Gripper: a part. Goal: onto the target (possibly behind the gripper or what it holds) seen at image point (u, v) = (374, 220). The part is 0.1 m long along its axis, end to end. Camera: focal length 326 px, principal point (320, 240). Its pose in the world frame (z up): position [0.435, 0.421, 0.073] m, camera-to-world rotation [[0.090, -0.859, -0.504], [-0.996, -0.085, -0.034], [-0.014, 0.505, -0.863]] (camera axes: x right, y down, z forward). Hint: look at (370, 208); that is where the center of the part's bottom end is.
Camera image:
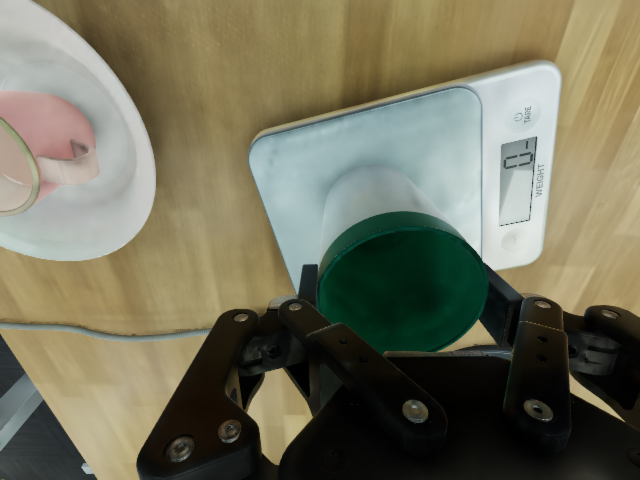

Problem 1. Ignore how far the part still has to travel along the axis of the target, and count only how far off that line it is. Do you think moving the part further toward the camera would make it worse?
Yes

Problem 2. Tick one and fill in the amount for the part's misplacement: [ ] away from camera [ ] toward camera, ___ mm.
Toward camera, 9.9 mm

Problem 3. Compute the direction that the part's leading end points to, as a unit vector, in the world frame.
[-0.01, 0.01, -1.00]

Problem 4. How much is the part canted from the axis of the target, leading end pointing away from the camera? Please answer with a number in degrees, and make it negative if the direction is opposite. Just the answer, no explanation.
1

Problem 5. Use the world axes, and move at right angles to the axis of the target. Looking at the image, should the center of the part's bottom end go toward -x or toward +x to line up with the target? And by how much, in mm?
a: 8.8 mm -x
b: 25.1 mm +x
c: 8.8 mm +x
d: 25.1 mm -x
a

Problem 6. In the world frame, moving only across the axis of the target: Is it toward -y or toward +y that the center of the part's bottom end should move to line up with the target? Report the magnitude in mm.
4.6 mm -y

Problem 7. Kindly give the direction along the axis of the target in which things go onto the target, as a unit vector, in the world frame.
[0.00, 0.00, -1.00]

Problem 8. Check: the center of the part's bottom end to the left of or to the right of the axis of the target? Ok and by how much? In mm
0.6 mm left
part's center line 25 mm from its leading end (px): (376, 225)
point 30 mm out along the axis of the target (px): (381, 241)
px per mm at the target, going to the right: 1.4
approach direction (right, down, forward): [0.01, -0.51, 0.86]
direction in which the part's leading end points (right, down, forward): [0.00, -0.49, 0.87]
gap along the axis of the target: 0.7 mm
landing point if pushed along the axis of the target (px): (370, 208)
